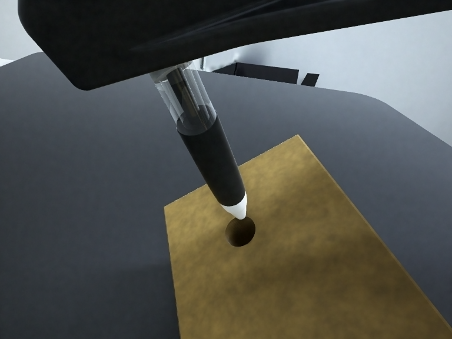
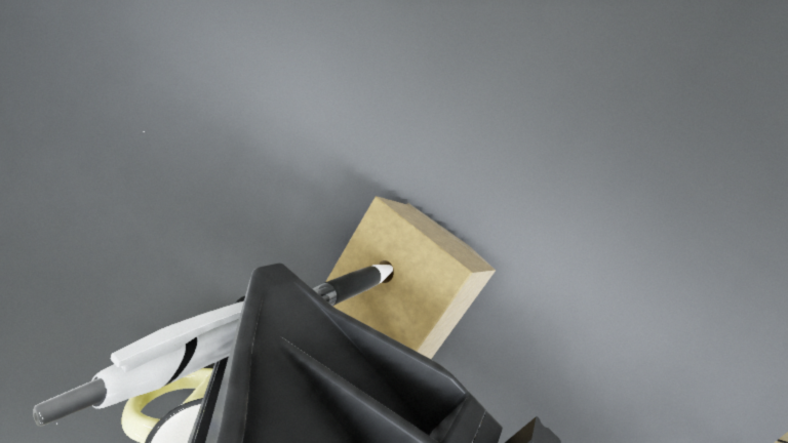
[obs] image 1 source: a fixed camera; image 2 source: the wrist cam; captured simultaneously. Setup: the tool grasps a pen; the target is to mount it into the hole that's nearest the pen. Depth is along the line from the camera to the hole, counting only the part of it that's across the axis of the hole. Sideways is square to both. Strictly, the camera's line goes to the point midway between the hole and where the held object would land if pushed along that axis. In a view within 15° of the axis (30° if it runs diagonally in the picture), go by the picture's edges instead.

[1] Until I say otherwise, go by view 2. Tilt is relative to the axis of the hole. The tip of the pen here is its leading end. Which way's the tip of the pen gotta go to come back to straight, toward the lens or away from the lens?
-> Toward
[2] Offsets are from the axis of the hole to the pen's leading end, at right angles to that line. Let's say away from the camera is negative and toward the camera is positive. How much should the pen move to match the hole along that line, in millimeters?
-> -5.5 mm
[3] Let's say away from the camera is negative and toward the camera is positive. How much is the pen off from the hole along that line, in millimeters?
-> +5.5 mm
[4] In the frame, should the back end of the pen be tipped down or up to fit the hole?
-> up
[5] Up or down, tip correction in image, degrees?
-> Down 10°
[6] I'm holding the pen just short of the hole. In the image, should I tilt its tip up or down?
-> Down
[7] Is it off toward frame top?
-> Yes
